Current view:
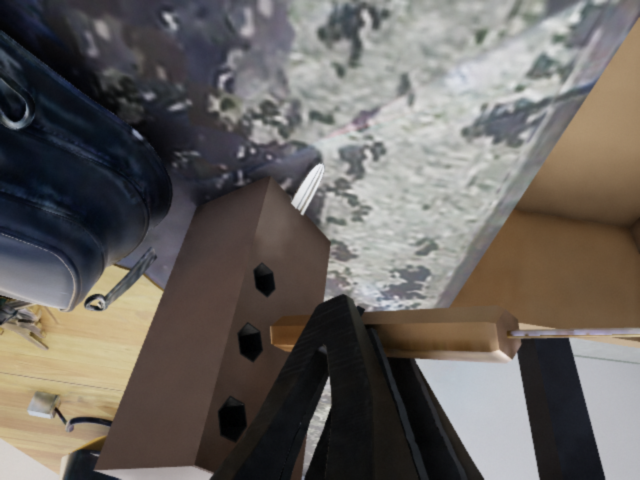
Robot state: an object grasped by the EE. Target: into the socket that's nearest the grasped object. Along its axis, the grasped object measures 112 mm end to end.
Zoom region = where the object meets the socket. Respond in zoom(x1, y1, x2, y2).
zoom(220, 280, 320, 380)
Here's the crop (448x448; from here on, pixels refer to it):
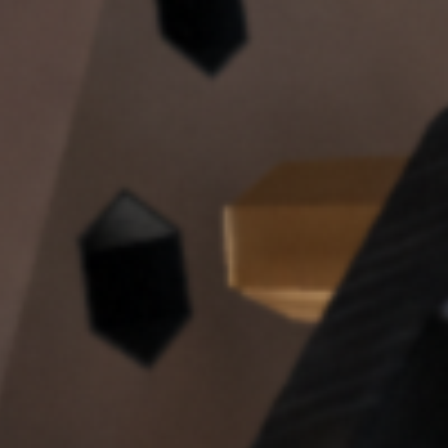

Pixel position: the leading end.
(275, 240)

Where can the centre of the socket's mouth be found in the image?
(136, 278)

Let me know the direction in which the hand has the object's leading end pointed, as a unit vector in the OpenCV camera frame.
[-0.62, 0.16, 0.77]

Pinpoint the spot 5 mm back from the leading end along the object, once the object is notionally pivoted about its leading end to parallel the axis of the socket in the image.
(331, 228)

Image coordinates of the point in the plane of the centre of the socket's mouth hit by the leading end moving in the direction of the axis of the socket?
(177, 261)

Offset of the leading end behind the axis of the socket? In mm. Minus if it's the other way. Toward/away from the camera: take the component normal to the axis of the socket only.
5

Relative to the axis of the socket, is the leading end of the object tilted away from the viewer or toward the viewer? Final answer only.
Away

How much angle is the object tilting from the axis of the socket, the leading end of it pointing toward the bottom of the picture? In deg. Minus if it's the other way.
-7

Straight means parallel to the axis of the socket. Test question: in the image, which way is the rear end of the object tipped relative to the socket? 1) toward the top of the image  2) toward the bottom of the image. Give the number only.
2
